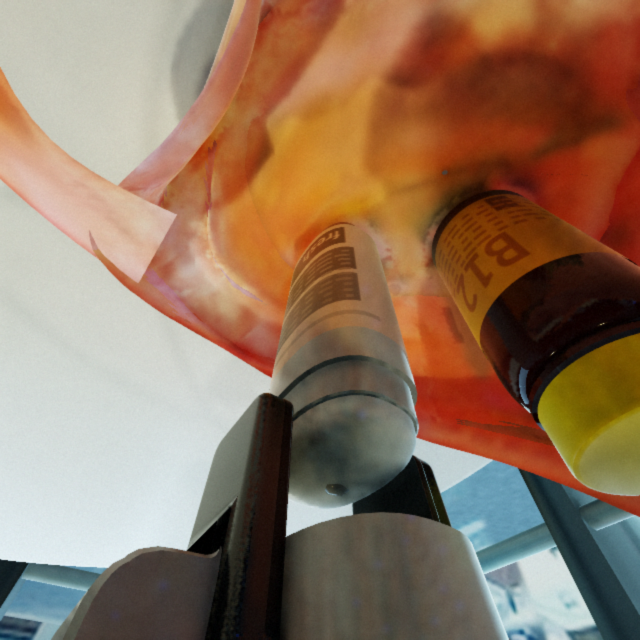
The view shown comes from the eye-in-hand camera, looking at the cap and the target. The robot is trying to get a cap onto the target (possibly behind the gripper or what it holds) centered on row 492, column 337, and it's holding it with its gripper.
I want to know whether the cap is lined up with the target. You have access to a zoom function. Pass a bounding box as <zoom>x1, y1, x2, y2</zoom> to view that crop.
<zoom>170, 280, 530, 640</zoom>
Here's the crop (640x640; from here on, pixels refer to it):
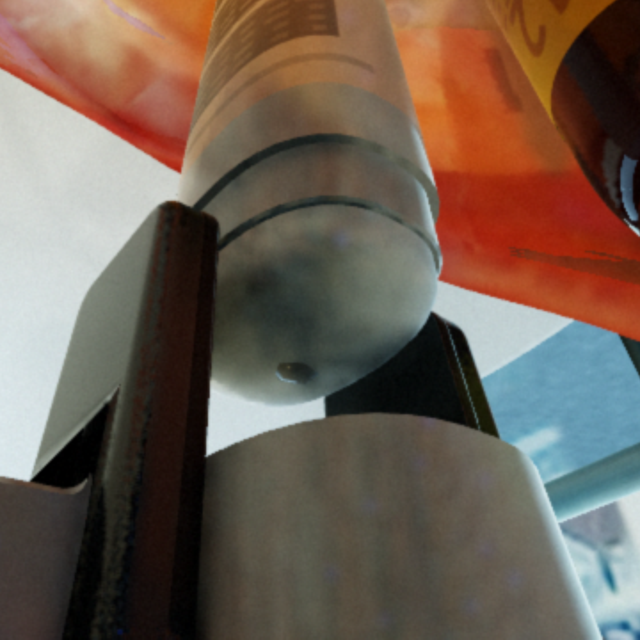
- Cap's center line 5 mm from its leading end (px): [304, 614]
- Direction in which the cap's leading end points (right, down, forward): [-0.04, -0.55, 0.84]
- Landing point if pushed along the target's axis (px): [295, 353]
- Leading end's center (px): [298, 538]
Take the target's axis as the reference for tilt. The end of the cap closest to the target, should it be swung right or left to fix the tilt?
It should be swung right.
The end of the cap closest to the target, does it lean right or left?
It leans left.
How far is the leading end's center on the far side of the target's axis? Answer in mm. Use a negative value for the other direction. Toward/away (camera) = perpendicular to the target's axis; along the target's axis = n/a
-5
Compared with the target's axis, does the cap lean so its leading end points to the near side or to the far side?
Far side
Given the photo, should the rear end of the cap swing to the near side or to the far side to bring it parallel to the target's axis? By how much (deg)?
2° to the far side
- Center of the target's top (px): [297, 377]
